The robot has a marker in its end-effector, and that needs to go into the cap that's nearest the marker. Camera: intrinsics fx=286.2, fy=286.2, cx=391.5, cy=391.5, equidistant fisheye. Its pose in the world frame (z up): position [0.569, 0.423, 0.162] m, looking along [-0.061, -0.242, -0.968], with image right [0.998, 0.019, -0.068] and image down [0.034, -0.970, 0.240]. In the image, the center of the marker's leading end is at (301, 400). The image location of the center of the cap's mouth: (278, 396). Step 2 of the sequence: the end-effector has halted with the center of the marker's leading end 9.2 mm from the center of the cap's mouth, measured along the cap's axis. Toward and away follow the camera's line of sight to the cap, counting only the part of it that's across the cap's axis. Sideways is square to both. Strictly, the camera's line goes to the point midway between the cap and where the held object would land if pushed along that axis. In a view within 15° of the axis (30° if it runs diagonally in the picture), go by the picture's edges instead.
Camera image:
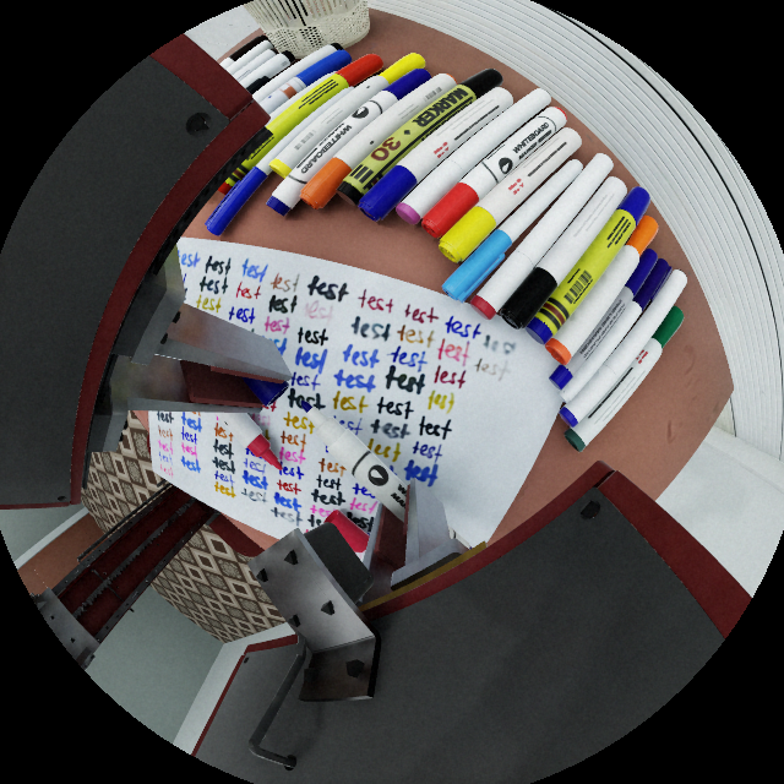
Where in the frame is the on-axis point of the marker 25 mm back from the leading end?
(334, 435)
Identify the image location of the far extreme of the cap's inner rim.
(279, 397)
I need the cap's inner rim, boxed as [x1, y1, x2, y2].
[268, 386, 288, 405]
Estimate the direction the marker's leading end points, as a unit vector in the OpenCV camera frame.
[-0.68, -0.73, -0.08]
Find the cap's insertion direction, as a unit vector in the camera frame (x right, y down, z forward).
[-0.67, -0.73, -0.14]
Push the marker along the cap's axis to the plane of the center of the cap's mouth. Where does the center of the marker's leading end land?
(289, 387)
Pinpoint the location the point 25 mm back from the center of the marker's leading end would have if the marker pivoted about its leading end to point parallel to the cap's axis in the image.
(334, 435)
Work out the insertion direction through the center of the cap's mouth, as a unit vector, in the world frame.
[-0.68, 0.73, 0.01]
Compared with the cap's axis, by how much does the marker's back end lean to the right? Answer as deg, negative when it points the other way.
0
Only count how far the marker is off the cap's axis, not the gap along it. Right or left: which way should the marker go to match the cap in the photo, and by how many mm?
Left, 7.2 mm
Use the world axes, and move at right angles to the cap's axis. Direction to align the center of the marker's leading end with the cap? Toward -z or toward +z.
+z
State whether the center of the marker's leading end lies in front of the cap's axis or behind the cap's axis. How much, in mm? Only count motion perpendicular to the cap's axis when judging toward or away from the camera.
Unclear from this view: probably between 11.0 mm in front and 11.0 mm behind. I'd look again from closer, or from another side.
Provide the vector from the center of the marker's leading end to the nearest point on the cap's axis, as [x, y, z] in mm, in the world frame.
[-2.6, -2.5, 8.6]
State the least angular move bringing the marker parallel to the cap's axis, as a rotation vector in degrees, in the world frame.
[2, 2, -2]
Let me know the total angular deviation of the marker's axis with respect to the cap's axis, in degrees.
4
